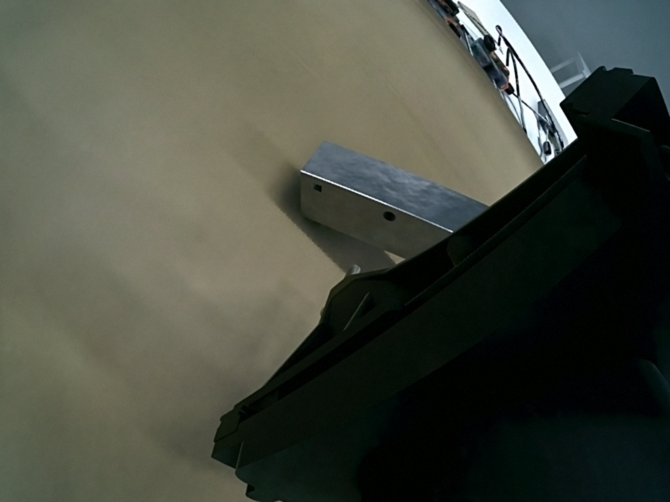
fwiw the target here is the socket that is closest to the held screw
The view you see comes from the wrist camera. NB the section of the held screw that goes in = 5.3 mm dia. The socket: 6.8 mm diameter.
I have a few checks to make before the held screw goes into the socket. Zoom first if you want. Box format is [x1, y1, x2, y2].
[310, 180, 410, 280]
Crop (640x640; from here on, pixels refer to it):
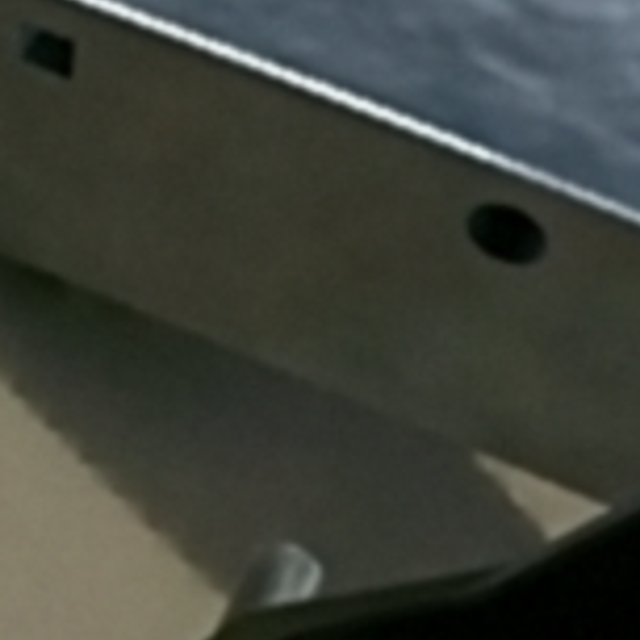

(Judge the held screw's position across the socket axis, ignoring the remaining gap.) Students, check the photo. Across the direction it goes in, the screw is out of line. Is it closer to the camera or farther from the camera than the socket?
Farther

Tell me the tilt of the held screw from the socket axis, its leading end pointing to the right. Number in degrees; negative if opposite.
1

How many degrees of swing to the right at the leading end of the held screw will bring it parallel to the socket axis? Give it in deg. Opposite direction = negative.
-1

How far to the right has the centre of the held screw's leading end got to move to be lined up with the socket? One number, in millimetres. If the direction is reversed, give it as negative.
4.1

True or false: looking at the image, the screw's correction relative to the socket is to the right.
True

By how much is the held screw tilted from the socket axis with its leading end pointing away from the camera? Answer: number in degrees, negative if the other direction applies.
1
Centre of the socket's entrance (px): (506, 234)
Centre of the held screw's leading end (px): (293, 560)
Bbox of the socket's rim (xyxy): [465, 203, 548, 265]
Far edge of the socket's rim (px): (494, 259)
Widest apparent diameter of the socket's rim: 88 px
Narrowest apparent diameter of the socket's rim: 55 px
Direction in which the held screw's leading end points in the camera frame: [0.43, -0.75, 0.50]

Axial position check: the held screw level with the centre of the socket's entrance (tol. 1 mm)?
No
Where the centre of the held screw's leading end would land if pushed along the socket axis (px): (444, 243)
